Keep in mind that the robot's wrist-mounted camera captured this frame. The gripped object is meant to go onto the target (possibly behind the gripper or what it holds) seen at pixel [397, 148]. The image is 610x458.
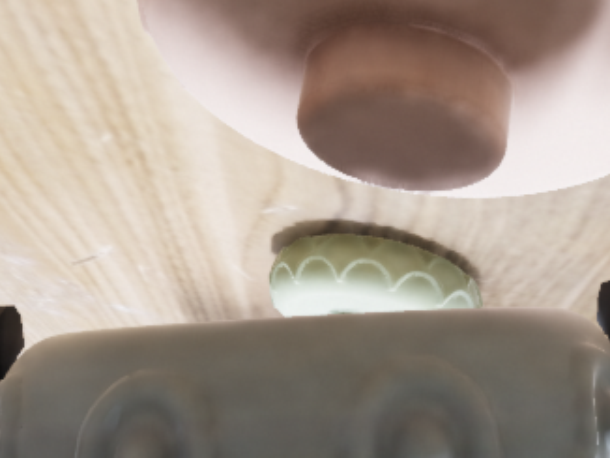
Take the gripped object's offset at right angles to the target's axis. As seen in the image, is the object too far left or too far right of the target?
Too far left
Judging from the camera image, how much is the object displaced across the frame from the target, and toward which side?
6.1 mm toward the left
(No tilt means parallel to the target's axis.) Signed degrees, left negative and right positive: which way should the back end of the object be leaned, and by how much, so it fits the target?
-14°
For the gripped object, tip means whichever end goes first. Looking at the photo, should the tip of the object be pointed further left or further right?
It should be pointed further right.
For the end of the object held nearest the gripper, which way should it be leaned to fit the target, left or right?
left
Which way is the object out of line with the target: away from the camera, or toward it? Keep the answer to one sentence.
It is out of line toward the camera.
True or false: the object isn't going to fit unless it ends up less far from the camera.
False
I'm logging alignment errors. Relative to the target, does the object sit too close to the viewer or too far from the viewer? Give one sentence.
It sits too close to the viewer.
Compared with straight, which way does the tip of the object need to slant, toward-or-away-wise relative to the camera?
Away from the camera
